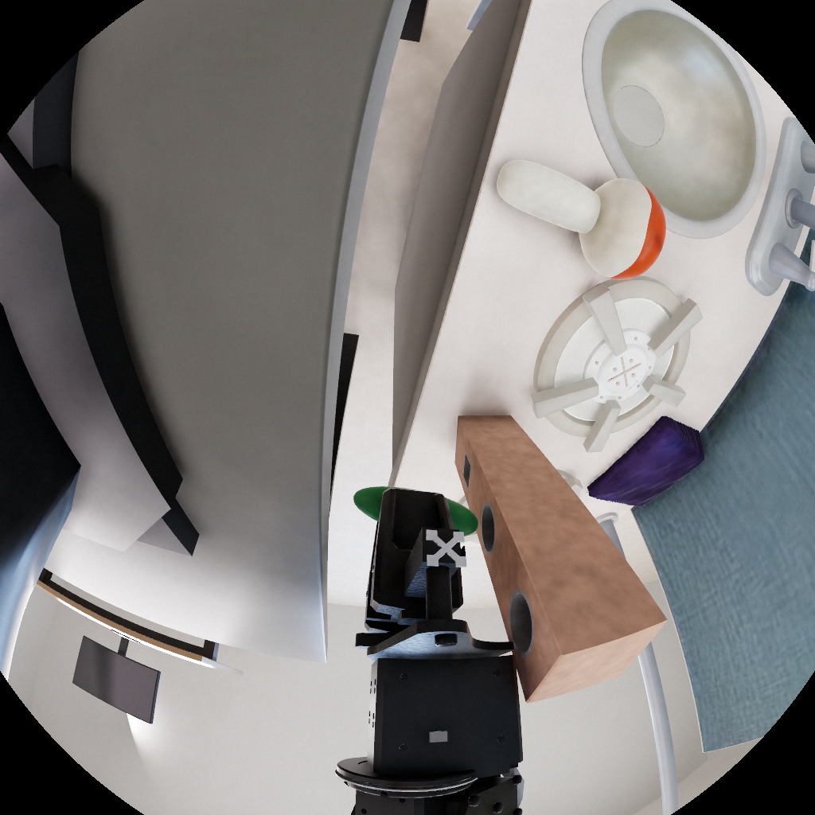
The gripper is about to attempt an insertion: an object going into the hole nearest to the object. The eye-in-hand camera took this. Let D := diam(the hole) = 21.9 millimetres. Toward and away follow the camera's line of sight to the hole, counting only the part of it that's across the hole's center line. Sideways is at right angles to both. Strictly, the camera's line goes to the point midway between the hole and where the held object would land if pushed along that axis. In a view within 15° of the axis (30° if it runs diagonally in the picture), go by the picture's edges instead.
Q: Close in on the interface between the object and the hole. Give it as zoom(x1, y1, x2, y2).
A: zoom(280, 420, 530, 670)
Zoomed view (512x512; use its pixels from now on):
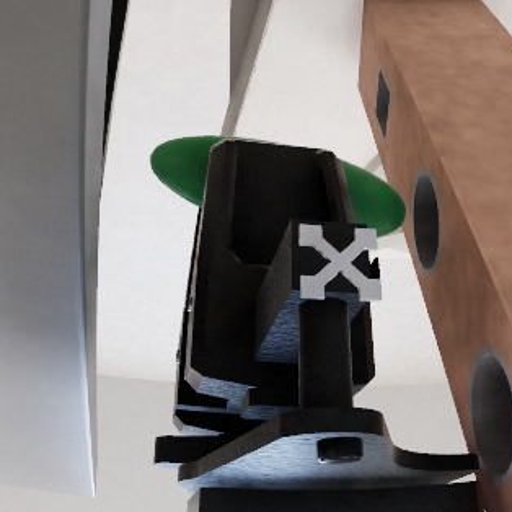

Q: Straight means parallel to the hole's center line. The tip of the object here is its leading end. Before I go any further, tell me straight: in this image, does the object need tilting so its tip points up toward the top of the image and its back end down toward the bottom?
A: Yes

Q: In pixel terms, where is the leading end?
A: [405, 216]

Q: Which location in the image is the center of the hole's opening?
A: [425, 221]

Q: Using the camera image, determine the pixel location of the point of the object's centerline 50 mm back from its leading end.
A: [185, 164]

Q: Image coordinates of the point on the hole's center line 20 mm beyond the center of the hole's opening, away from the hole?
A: [336, 226]

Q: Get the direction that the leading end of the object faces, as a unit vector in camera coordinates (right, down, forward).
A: [0.97, 0.25, 0.00]

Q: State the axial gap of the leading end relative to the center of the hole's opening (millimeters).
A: 4.5 mm

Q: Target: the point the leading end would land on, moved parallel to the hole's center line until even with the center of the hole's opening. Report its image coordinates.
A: [425, 214]

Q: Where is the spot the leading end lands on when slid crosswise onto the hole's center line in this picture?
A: [406, 223]

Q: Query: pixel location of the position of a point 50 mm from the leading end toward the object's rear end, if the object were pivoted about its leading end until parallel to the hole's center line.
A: [178, 221]

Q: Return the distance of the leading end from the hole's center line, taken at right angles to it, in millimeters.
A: 1.6 mm

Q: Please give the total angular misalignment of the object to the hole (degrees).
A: 15 degrees
